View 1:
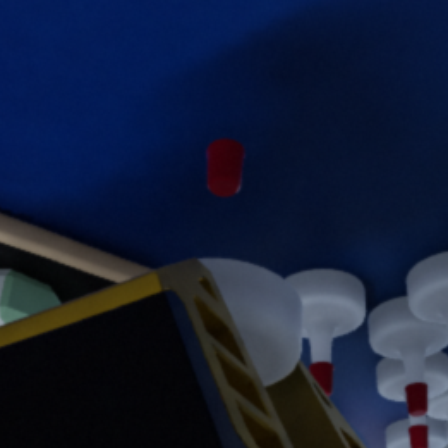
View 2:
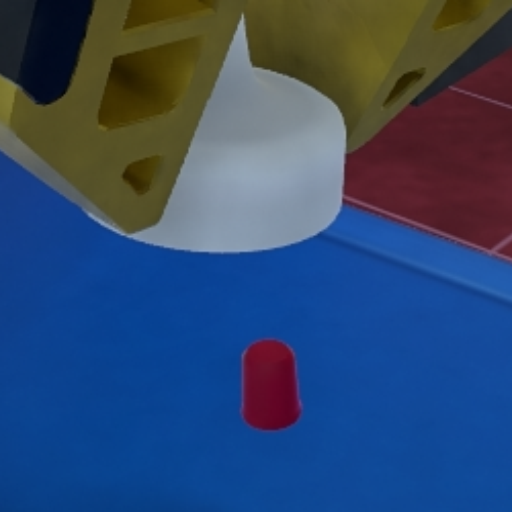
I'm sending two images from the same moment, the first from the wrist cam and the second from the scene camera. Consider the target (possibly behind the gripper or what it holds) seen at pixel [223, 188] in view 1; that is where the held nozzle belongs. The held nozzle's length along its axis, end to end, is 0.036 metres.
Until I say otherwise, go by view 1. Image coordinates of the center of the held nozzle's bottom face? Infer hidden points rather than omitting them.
(222, 307)
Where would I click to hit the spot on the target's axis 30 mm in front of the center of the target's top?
(215, 313)
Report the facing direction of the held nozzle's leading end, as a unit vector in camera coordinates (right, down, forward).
[0.11, -0.61, 0.78]
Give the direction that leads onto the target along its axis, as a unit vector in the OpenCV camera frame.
[0.06, -0.68, 0.73]
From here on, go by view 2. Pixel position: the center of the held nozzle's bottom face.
(210, 193)
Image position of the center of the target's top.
(267, 351)
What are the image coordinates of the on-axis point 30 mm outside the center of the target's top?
(255, 148)
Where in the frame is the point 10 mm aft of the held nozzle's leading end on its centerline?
(211, 115)
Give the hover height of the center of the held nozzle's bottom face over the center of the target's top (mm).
25.1
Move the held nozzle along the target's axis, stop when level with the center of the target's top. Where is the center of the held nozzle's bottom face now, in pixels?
(224, 362)
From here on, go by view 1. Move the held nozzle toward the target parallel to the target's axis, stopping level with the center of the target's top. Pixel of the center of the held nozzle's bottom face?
(227, 206)
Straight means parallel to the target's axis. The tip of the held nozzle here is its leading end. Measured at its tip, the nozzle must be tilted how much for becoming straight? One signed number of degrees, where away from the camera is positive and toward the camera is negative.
-5°
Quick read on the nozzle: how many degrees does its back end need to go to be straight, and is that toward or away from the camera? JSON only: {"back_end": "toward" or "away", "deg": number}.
{"back_end": "away", "deg": 5}
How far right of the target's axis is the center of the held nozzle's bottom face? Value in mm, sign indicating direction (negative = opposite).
+1.1
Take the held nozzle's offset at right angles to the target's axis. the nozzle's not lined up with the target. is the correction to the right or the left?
to the left
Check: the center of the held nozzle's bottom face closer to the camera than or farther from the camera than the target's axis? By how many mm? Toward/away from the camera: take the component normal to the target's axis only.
6.2 mm farther
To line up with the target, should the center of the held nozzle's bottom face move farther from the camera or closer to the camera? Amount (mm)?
6.2 mm closer
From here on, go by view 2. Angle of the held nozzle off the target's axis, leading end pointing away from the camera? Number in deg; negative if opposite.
-4
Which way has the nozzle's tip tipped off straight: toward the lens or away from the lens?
Toward the lens, by 4°.
